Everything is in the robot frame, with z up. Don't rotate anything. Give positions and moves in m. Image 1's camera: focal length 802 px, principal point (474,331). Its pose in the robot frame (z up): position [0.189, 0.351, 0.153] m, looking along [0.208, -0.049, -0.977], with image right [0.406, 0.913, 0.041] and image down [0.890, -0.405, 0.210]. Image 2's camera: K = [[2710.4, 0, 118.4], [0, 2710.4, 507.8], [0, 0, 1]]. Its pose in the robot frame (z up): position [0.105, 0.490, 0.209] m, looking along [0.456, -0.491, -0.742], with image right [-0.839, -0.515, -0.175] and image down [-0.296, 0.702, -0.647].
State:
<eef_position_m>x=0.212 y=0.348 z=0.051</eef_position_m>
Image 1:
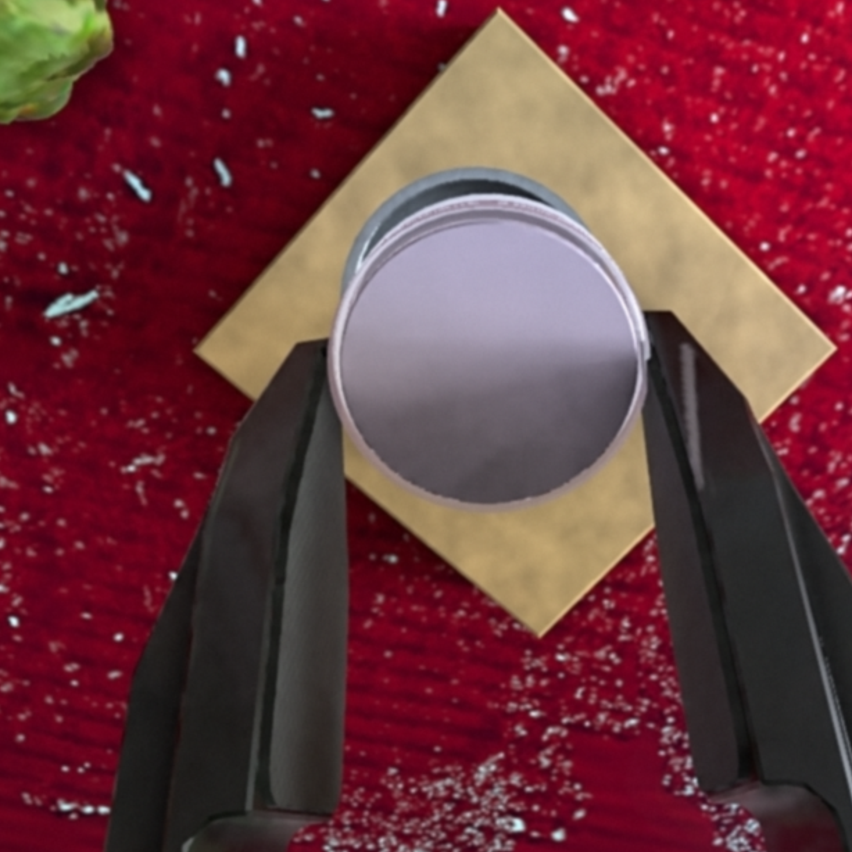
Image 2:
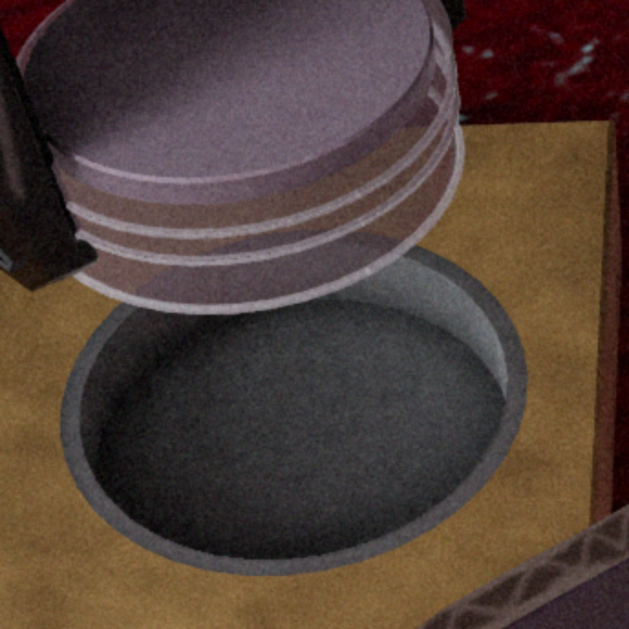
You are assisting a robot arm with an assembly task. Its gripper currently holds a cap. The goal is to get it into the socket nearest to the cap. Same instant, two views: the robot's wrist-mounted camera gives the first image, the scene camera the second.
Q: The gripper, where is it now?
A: x=0.212 y=0.348 z=0.051
